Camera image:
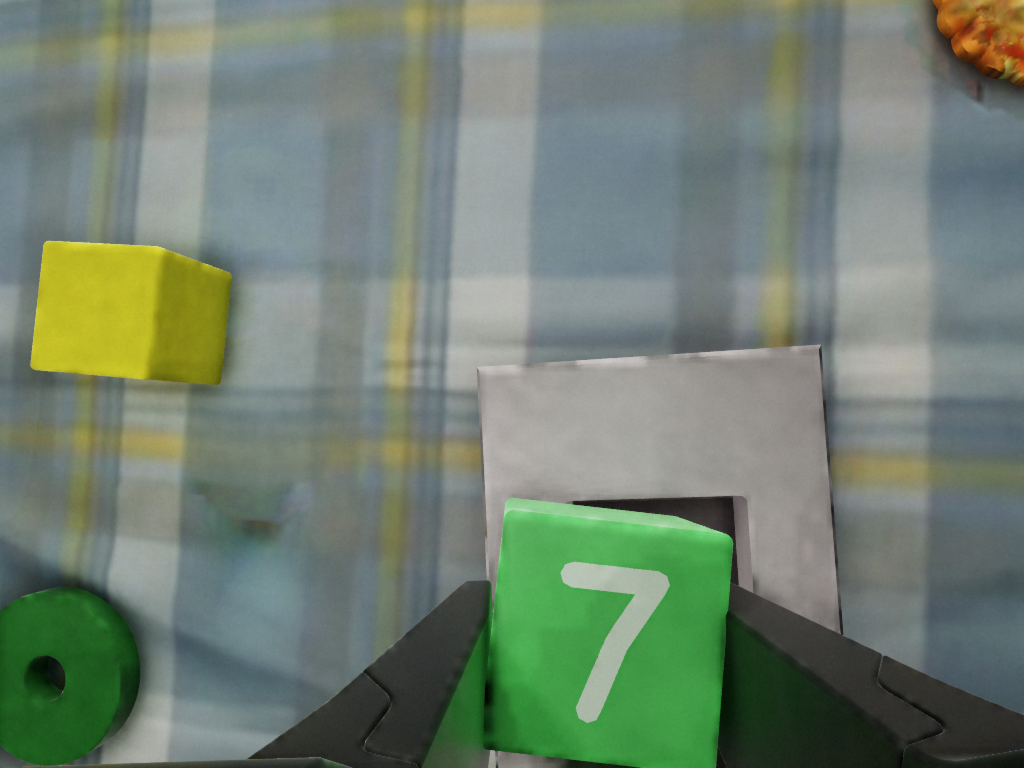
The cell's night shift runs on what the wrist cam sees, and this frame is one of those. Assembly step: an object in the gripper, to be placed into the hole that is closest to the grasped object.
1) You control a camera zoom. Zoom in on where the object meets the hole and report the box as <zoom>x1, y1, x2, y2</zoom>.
<zoom>330, 208, 890, 768</zoom>
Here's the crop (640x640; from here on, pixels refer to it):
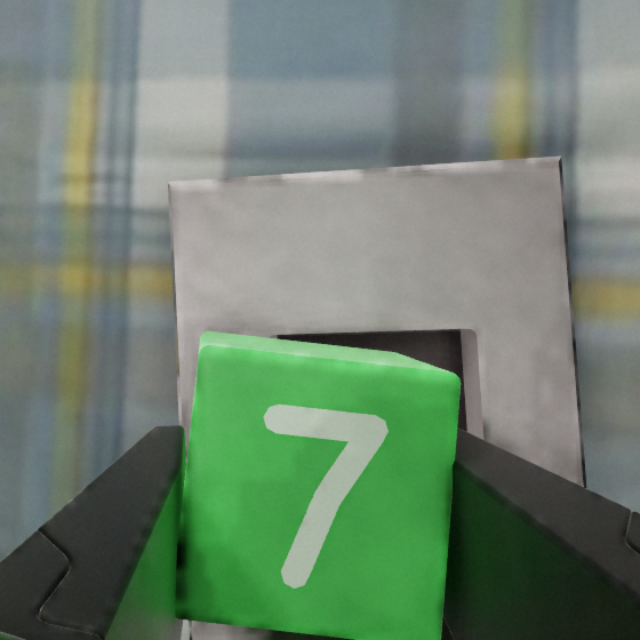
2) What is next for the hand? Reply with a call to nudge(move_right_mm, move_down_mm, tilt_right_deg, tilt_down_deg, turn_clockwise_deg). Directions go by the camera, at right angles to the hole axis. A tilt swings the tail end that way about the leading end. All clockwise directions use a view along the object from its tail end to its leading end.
nudge(12.6, -0.2, -10, 3, -9)
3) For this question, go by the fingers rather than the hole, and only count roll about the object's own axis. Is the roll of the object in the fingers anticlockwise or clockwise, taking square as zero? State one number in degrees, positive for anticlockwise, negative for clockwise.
-8
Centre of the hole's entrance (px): (375, 436)
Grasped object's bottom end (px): (290, 442)
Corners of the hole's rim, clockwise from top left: (266, 335), (476, 328), (491, 543), (277, 541)
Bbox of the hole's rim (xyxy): [266, 328, 491, 543]
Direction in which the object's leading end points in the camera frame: [0.00, 0.10, 0.99]
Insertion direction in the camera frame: [0.17, 0.05, 0.98]
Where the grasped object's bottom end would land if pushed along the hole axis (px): (292, 433)
